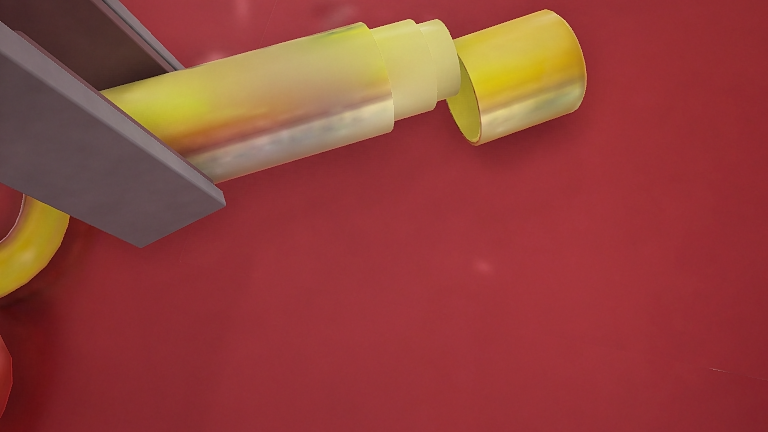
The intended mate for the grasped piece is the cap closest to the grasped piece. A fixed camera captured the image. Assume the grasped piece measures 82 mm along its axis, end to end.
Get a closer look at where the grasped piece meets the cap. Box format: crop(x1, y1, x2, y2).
crop(110, 0, 510, 400)
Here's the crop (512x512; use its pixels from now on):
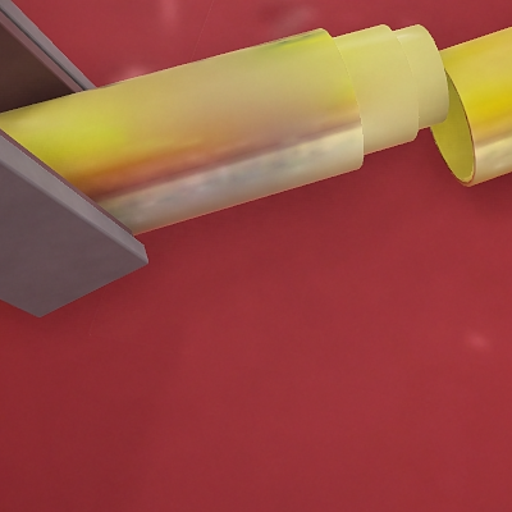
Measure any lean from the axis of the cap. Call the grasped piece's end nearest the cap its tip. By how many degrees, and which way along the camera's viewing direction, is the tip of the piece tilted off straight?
2° away from the camera
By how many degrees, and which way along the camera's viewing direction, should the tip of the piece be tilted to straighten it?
2° toward the camera
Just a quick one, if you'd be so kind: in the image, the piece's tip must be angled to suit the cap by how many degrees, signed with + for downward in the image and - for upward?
-2°
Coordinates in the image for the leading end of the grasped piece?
(428, 74)
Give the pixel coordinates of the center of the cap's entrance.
(447, 121)
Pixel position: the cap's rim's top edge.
(429, 62)
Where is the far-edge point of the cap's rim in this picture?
(431, 125)
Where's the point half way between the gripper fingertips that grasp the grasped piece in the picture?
(66, 196)
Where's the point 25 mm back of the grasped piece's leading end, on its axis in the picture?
(290, 113)
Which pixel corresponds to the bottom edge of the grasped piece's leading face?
(441, 123)
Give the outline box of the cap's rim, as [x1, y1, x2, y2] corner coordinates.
[423, 63, 473, 178]
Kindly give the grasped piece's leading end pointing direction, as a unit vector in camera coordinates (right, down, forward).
[0.94, -0.30, 0.18]
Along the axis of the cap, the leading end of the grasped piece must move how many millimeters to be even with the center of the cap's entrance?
1.3 mm
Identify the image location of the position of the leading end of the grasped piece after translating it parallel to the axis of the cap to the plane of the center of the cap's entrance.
(435, 72)
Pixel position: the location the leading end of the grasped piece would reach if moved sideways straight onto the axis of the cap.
(440, 123)
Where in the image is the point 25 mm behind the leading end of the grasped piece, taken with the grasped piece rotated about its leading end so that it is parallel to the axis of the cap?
(292, 120)
